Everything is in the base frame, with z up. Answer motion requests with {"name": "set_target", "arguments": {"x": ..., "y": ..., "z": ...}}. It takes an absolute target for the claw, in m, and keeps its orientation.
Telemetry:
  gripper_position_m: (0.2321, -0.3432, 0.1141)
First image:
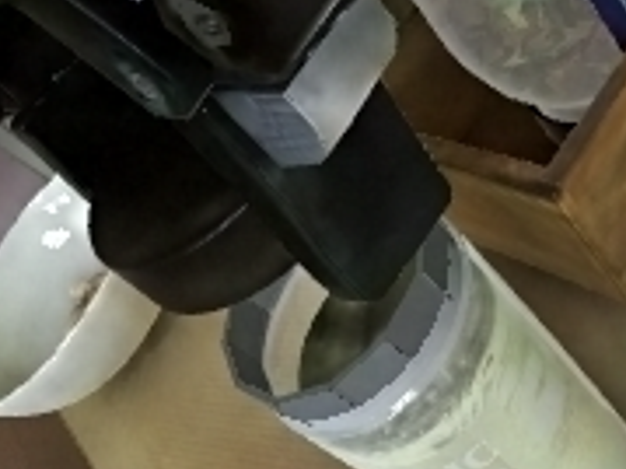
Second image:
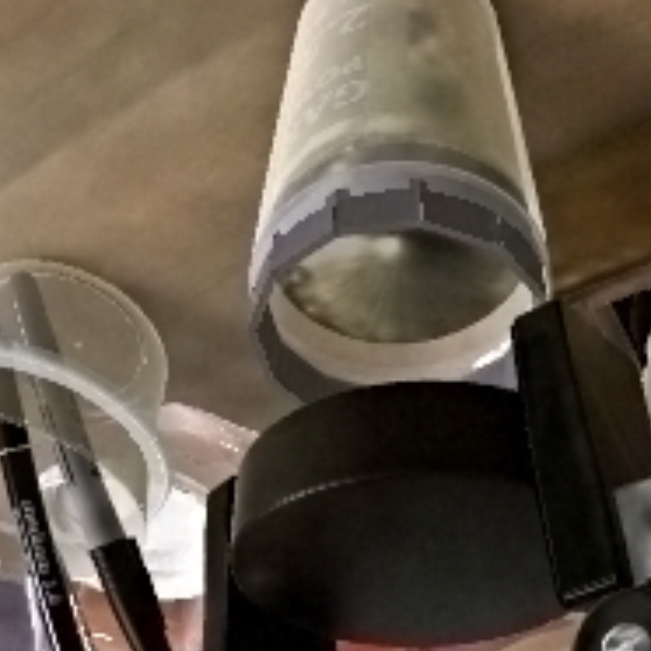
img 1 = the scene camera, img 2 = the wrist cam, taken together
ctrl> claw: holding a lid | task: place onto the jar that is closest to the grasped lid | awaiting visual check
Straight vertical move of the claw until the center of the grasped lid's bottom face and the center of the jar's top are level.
{"name": "set_target", "arguments": {"x": 0.2321, "y": -0.3432, "z": 0.0911}}
